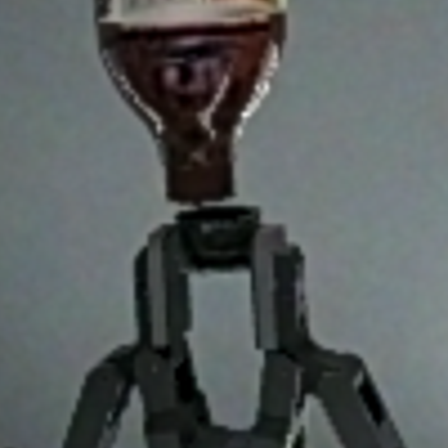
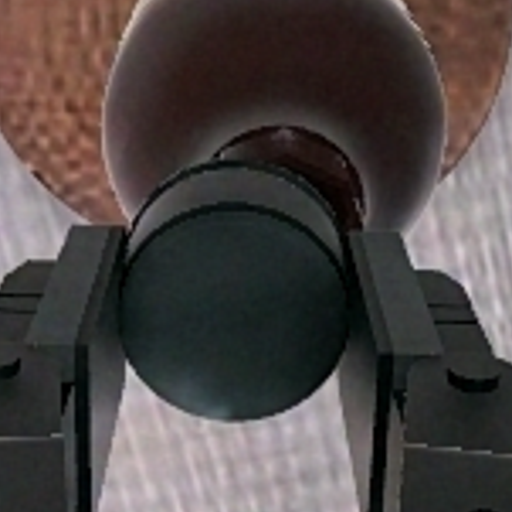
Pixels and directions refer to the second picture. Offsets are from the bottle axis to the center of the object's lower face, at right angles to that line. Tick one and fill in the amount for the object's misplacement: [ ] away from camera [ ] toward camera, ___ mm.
Away from camera, 1.8 mm

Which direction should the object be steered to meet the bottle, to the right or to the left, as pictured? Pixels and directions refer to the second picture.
It should be steered to the right.

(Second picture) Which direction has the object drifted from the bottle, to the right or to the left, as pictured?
It has drifted to the left.
